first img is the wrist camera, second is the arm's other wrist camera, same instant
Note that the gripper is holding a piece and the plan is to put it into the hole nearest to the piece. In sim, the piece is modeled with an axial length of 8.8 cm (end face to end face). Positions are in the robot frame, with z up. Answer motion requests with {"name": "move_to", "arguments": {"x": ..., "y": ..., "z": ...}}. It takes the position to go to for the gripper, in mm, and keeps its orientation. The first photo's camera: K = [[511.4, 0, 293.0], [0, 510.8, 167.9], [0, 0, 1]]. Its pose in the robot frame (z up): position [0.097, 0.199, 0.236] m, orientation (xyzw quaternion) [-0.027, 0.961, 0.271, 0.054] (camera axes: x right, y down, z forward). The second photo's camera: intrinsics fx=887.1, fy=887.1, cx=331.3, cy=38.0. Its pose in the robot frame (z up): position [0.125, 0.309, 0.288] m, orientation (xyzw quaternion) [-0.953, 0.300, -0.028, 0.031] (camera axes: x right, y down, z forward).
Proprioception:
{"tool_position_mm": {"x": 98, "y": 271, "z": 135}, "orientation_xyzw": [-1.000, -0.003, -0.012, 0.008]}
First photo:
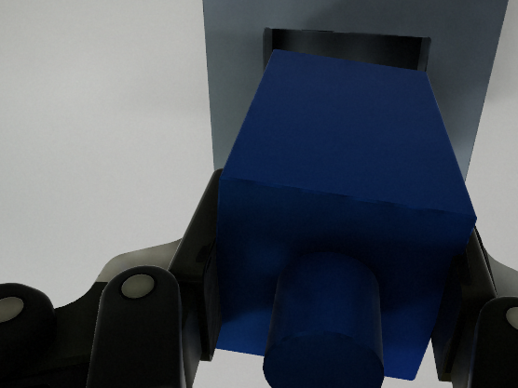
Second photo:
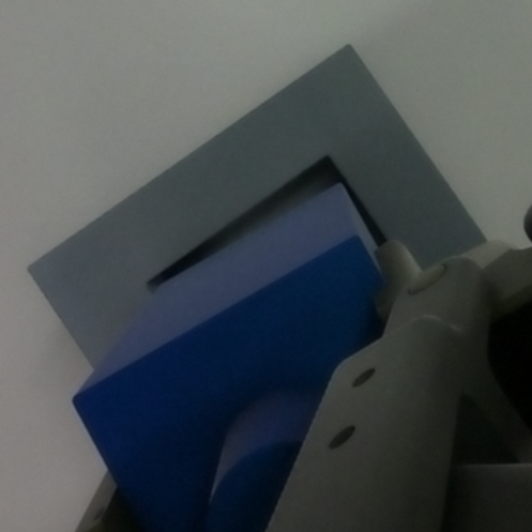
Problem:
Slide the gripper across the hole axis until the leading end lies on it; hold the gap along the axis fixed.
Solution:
{"name": "move_to", "arguments": {"x": 98, "y": 271, "z": 135}}
